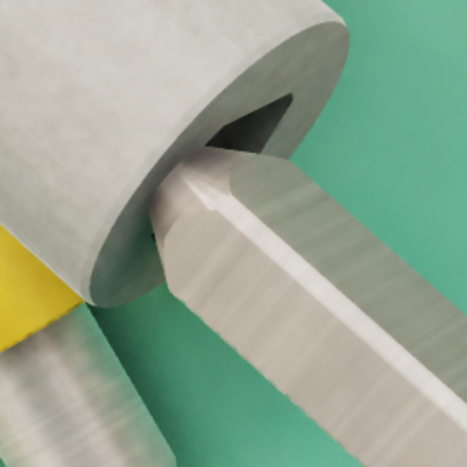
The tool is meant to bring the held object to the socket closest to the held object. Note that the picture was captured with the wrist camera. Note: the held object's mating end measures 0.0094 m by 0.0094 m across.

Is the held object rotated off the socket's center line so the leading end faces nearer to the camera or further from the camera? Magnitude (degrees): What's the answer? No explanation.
0°

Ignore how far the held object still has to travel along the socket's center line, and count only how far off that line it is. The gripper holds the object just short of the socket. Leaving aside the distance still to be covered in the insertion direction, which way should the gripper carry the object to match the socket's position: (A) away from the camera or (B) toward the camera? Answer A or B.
A

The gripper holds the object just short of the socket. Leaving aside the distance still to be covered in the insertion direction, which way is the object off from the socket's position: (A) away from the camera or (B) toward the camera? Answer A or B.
B

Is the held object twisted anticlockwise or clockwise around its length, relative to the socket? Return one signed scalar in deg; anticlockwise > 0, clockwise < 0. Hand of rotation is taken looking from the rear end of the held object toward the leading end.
1

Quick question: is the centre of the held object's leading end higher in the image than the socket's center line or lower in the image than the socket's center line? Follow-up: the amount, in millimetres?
Lower, 2.7 mm

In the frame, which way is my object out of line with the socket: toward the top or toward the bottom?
bottom
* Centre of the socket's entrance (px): [223, 166]
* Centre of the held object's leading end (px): [179, 180]
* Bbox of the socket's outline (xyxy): [144, 88, 300, 246]
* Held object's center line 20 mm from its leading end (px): [396, 374]
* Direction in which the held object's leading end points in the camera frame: [-0.75, -0.65, 0.15]
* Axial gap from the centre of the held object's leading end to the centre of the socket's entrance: 0.5 mm
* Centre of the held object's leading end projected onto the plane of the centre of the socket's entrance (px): [174, 175]
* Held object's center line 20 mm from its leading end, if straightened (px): [397, 372]
